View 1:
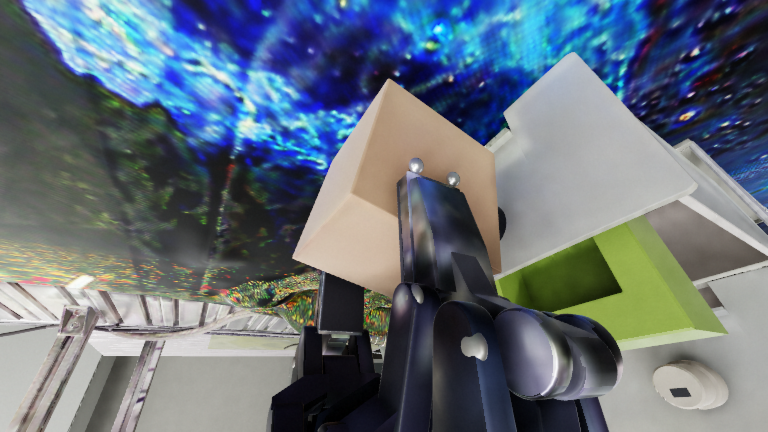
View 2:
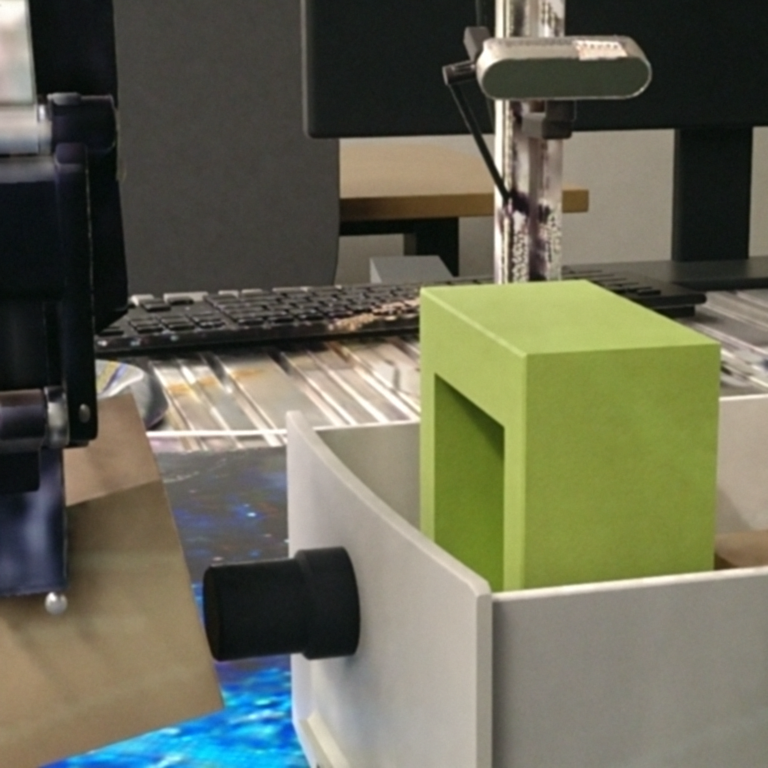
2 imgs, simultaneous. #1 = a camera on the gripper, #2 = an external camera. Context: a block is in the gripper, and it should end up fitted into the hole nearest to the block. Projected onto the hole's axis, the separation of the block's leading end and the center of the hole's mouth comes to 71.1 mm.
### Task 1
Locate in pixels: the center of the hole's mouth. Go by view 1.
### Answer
(537, 257)
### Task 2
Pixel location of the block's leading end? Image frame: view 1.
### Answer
(447, 231)
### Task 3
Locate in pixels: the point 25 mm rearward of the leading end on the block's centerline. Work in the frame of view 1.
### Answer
(405, 208)
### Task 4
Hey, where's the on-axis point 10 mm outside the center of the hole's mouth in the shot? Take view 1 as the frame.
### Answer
(527, 254)
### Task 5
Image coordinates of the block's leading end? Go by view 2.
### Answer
(177, 544)
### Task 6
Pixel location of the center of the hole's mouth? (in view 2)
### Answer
(466, 520)
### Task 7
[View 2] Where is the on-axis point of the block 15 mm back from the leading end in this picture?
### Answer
(115, 563)
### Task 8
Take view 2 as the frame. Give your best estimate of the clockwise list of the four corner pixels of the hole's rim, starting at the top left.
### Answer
(434, 371), (504, 427), (502, 685), (434, 600)
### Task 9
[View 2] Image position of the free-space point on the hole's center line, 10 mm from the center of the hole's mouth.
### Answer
(427, 523)
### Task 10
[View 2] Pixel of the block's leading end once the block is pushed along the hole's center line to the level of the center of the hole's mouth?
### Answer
(467, 522)
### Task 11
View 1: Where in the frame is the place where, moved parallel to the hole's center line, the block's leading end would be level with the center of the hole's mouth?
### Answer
(536, 256)
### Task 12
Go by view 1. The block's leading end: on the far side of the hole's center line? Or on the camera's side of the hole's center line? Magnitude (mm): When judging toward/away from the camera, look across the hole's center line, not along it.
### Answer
0 mm
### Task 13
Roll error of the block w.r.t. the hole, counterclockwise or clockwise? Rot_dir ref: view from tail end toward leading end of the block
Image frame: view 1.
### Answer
Clockwise
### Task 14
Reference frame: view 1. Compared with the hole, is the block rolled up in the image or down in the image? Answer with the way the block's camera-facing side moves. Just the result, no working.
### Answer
Down
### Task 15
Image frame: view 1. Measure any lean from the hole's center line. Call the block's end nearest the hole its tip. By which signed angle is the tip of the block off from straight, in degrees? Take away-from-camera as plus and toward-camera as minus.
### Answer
-7°
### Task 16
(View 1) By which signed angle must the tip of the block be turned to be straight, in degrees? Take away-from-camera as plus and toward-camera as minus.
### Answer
+7°
